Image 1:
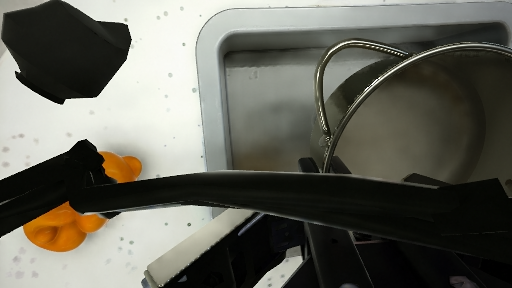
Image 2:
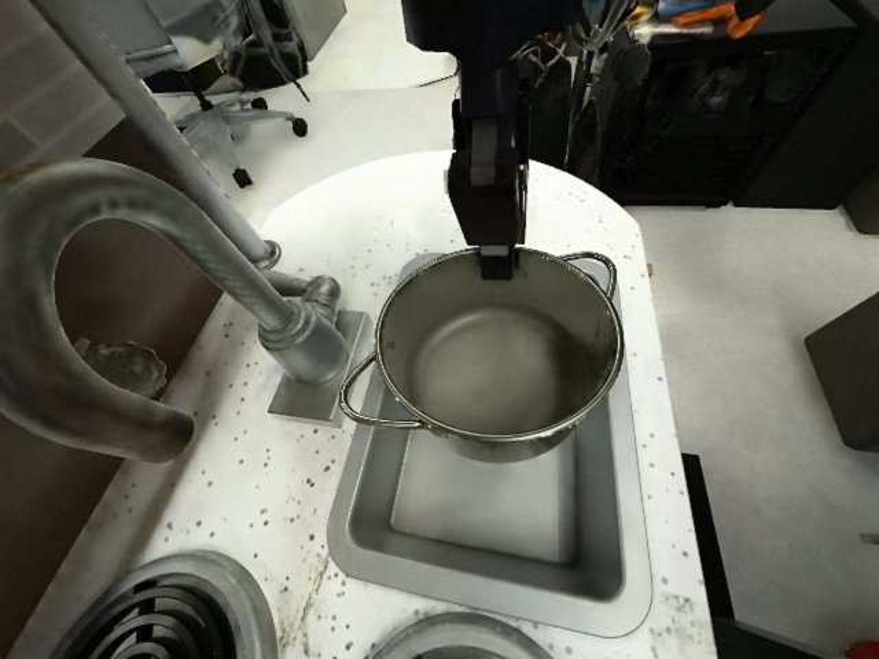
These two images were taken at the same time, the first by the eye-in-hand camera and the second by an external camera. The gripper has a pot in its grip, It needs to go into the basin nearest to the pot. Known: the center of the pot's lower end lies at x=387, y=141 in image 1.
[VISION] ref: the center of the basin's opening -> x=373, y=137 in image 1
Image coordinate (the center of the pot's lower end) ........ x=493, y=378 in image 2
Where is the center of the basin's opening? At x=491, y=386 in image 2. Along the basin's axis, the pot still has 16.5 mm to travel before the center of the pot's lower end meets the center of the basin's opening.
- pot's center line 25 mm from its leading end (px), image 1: x=407, y=152
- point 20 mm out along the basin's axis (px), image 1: x=389, y=144
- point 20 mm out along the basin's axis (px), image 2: x=492, y=375
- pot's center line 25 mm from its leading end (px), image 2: x=493, y=358
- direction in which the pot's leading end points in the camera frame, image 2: [0.13, 0.62, 0.77]
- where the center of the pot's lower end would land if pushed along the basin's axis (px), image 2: x=493, y=387
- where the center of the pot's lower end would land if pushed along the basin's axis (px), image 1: x=374, y=136

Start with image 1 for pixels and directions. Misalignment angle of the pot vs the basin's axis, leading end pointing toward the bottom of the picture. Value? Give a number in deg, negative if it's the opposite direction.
-5

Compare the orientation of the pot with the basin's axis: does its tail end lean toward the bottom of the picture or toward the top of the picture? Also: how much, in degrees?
down, 5 degrees

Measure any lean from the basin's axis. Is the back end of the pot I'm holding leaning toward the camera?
Yes.

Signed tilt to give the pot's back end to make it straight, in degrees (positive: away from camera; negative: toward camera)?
+6°

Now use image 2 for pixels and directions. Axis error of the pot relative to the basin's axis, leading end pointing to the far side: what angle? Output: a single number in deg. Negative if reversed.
-7

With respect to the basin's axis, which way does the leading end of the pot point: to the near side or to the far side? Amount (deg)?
near side, 7 degrees
